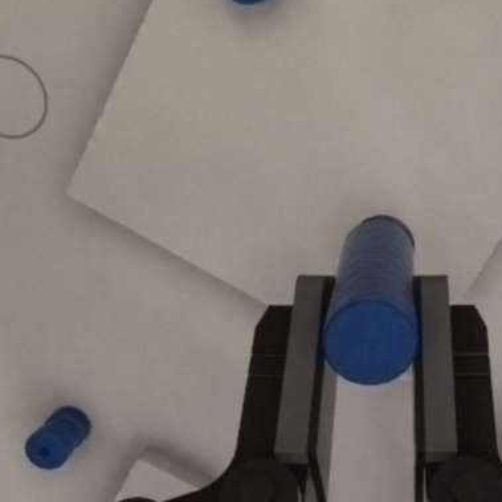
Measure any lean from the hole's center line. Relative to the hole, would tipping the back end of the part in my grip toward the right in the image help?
No
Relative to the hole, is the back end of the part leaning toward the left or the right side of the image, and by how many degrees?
Toward the right side, 4 degrees
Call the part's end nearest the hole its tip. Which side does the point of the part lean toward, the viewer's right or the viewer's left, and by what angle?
The viewer's left, 4°
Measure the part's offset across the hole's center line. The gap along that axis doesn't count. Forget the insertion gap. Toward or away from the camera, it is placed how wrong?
Too much toward the camera
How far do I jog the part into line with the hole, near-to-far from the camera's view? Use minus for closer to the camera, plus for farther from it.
+7.8 mm
